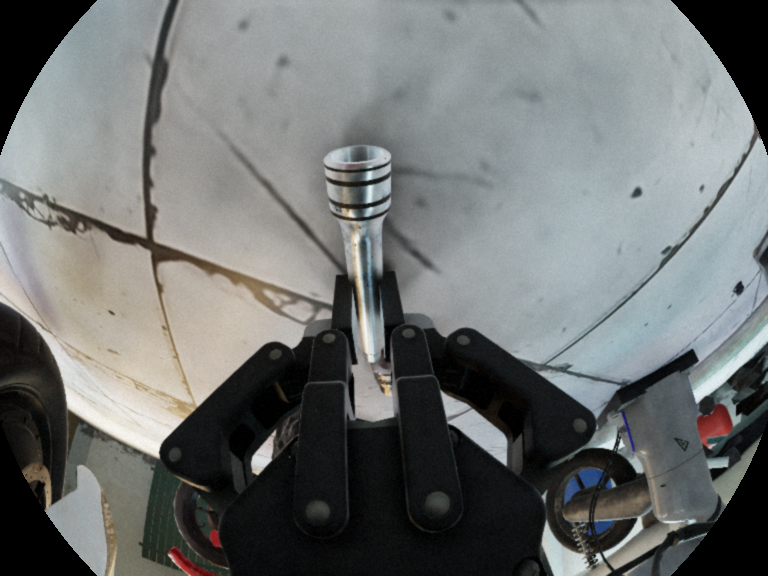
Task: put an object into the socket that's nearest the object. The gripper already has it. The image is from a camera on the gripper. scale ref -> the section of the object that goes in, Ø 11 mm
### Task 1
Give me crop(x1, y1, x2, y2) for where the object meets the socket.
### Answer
crop(320, 300, 420, 400)
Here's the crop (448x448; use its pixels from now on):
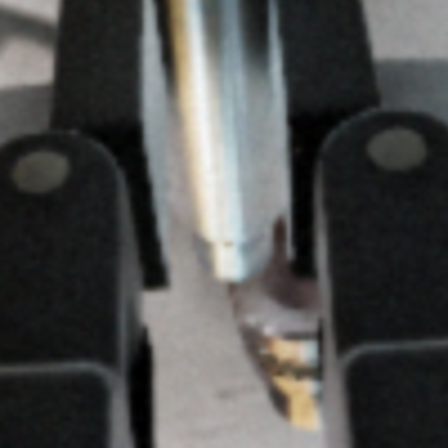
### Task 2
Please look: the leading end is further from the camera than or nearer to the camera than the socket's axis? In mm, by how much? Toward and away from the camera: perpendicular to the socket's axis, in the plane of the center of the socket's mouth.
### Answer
further, 3.1 mm
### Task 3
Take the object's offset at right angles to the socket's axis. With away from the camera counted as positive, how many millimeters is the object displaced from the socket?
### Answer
3.1 mm
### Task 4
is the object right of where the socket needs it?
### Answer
no
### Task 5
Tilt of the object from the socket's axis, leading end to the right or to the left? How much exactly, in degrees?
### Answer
left, 4.7°
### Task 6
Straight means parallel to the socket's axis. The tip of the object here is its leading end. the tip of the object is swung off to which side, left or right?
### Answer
left
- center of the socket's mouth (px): (302, 271)
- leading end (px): (233, 246)
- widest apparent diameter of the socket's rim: 89 px
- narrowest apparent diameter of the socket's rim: 75 px
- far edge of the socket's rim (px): (294, 234)
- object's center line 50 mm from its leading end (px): (213, 6)
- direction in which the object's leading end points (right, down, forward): [0.01, 0.71, 0.71]
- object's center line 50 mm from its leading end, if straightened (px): (175, 8)
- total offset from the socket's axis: 9.3 mm
